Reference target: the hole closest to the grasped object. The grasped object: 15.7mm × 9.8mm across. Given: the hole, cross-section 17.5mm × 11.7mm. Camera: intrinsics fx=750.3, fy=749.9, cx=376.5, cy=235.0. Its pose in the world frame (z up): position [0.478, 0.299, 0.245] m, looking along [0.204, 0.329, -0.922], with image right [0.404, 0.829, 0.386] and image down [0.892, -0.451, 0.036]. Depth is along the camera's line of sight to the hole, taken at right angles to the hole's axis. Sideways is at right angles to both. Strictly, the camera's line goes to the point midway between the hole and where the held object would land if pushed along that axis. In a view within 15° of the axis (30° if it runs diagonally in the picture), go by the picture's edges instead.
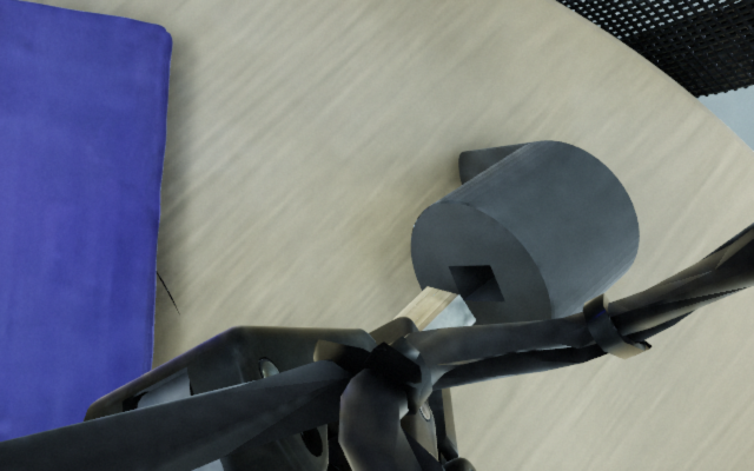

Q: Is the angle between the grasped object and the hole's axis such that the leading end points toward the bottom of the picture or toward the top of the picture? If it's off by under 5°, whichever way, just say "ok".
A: up
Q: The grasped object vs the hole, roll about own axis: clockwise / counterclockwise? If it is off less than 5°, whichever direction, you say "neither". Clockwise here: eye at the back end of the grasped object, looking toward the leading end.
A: neither
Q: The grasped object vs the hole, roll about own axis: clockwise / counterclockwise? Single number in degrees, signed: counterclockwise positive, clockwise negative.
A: -2.9
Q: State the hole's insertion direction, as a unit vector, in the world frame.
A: [0.00, 0.97, -0.26]
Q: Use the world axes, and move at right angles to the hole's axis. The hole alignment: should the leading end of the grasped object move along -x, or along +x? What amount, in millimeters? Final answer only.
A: 1.4 mm -x
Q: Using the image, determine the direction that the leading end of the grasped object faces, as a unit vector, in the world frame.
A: [-0.20, 0.98, -0.09]
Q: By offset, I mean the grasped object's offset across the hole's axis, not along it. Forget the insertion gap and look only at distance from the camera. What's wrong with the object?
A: Too far from the camera.
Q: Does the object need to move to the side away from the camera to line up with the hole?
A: No
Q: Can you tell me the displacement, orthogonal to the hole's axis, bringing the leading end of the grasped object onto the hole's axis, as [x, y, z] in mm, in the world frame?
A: [-1.4, 0.8, 3.0]
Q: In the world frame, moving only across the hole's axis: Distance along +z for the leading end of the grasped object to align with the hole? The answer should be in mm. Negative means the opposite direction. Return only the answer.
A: 3.0
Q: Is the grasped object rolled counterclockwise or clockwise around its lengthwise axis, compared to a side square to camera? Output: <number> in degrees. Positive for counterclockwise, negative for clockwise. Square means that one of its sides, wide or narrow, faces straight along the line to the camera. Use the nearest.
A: -31.9
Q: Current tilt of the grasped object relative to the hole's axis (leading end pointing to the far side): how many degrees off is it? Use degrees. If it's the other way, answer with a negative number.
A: -13.4
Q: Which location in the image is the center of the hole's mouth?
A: [476, 283]
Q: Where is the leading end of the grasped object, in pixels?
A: [452, 302]
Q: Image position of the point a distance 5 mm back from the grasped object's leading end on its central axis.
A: [440, 313]
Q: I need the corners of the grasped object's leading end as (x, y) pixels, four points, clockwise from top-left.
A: [428, 285], [461, 293], [477, 319], [443, 310]
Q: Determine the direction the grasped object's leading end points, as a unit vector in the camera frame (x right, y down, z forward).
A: [0.70, -0.62, 0.36]
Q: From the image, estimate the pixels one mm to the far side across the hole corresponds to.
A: 2.1
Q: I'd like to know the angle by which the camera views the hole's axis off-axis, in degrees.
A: 52.1
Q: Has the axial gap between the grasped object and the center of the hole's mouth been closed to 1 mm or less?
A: no
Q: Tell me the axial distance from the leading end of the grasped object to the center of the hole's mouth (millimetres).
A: 8.3
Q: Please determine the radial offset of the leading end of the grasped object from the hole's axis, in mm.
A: 3.4
